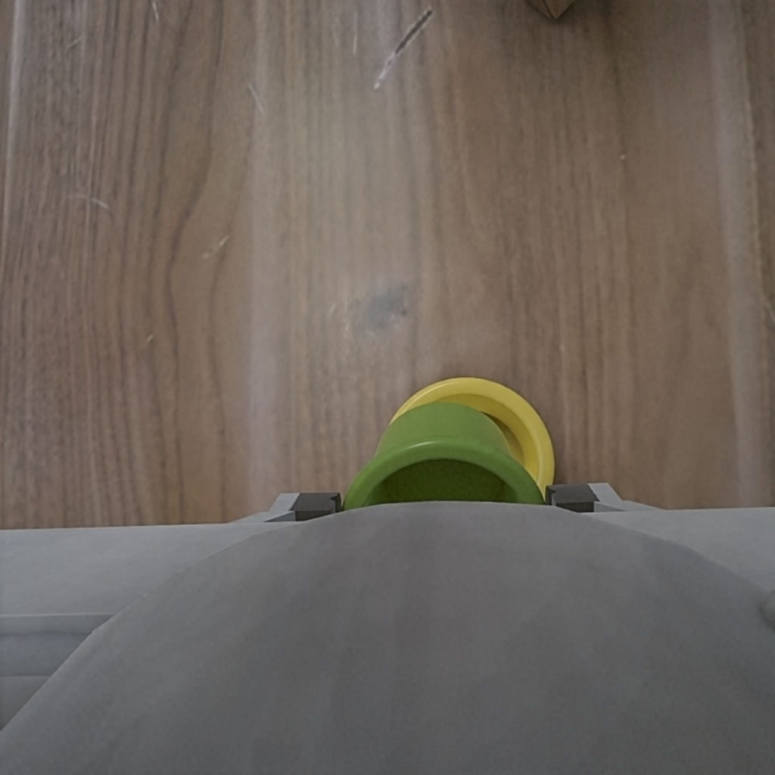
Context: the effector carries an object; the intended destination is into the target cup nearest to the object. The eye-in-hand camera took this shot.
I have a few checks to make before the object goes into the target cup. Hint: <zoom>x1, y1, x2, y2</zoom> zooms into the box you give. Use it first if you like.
<zoom>240, 220, 590, 570</zoom>
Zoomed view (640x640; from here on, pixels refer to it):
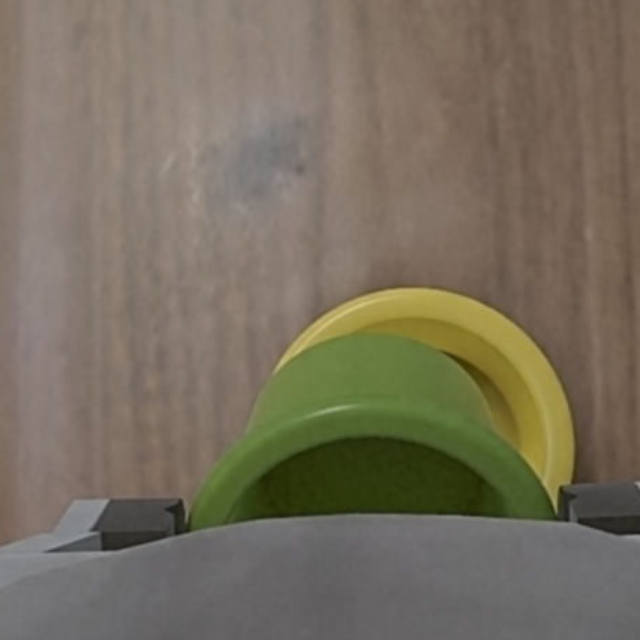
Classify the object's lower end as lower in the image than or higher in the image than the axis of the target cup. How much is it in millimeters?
Lower, 0.4 mm
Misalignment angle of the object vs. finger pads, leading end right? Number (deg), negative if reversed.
0.9
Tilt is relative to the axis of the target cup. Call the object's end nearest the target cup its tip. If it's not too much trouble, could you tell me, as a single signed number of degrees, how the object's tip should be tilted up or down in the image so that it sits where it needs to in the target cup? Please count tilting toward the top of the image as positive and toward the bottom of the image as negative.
-29.8°
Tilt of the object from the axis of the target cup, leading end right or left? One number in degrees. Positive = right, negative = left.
-2.7
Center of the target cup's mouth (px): (412, 445)
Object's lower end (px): (370, 444)
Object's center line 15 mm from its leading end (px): (371, 493)
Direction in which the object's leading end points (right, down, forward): [0.06, -0.38, 0.92]
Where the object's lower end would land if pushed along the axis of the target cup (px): (377, 447)
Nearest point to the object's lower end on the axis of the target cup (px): (408, 442)
